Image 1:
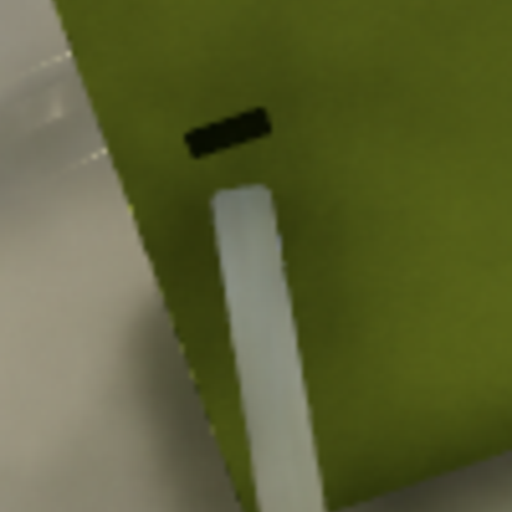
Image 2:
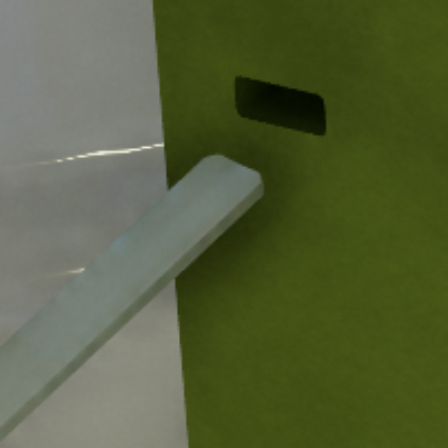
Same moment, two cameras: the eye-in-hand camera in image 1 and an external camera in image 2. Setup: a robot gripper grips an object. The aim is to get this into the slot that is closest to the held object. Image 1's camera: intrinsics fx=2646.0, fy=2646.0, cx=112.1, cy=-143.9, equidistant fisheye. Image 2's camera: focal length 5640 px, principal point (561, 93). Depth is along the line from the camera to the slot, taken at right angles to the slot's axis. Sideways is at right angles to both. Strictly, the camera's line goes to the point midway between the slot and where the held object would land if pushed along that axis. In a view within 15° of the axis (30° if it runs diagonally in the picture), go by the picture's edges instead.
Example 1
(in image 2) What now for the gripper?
Swing the object's rear end 5 degrees toward the top of the picture and 16 degrees nearer to the camera, pivoting on its leading end. Turn it 6 degrees anticlockwise, as seen from its rear end. Move the object 1.8 mm toward the top of the picture and 2.4 mm nearer to the camera. Then slide it straight in.
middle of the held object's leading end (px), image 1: (240, 192)
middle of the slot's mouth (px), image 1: (228, 133)
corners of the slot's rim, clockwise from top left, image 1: (182, 133), (264, 105), (273, 133), (192, 160)
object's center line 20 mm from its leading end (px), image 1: (272, 405)
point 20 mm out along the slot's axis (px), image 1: (283, 292)
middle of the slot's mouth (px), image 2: (280, 106)
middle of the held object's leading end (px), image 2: (240, 170)
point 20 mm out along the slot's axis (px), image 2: (101, 239)
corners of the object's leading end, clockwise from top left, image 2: (209, 150), (267, 177), (270, 191), (212, 164)
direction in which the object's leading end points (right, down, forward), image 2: [0.61, -0.57, 0.55]
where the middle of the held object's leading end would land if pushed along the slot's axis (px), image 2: (274, 144)
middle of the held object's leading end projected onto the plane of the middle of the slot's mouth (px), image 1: (229, 162)
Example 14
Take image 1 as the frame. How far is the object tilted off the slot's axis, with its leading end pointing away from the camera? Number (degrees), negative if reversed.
-14
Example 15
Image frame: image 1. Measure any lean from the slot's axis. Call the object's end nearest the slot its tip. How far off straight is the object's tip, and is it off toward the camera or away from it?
14°, toward the camera
